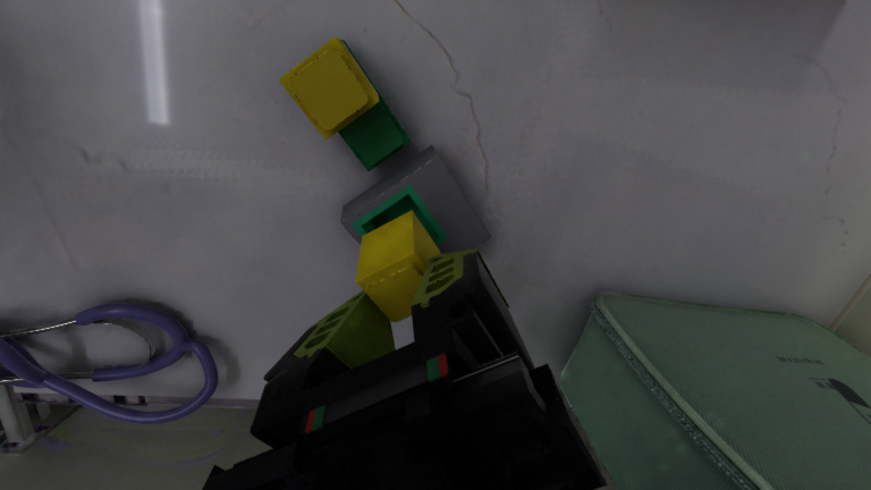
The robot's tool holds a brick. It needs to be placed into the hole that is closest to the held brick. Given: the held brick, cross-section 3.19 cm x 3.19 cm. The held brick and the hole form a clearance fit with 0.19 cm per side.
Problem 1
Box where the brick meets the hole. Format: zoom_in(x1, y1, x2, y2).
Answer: zoom_in(300, 140, 490, 330)
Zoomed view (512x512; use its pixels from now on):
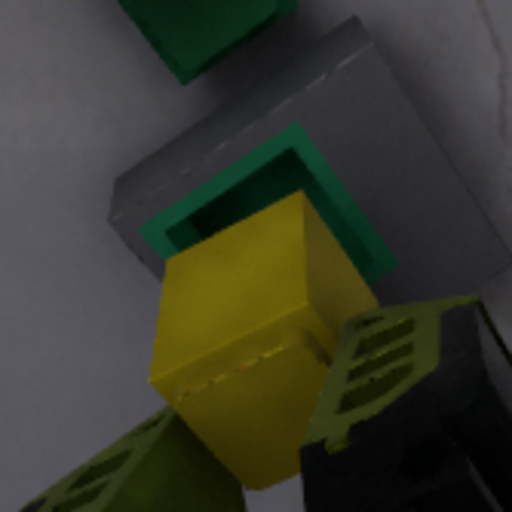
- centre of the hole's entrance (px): [272, 247]
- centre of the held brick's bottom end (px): [274, 281]
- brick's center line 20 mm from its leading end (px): [275, 339]
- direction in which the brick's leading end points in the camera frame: [-0.08, -0.56, 0.82]
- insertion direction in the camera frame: [-0.15, -0.43, 0.89]
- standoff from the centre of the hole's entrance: 2.84 cm
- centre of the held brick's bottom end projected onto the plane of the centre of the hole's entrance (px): [265, 228]
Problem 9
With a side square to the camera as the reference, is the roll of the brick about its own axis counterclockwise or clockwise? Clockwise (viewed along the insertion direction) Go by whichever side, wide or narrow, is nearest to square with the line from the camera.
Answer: counterclockwise
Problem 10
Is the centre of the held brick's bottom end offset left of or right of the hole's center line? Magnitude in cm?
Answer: 0.08 cm left
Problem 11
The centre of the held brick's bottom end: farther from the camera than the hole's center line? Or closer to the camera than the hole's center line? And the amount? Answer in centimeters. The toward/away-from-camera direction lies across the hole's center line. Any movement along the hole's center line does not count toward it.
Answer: 0.50 cm closer
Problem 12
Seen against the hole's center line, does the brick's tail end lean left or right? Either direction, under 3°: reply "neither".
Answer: left
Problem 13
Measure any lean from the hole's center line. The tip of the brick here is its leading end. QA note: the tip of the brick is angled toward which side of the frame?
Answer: Right
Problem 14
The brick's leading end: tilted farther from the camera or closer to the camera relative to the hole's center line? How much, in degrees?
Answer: 8° closer
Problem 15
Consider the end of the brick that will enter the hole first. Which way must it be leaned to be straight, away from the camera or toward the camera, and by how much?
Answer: Away from the camera, 8°
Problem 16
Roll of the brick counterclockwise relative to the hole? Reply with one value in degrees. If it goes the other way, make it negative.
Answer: -3
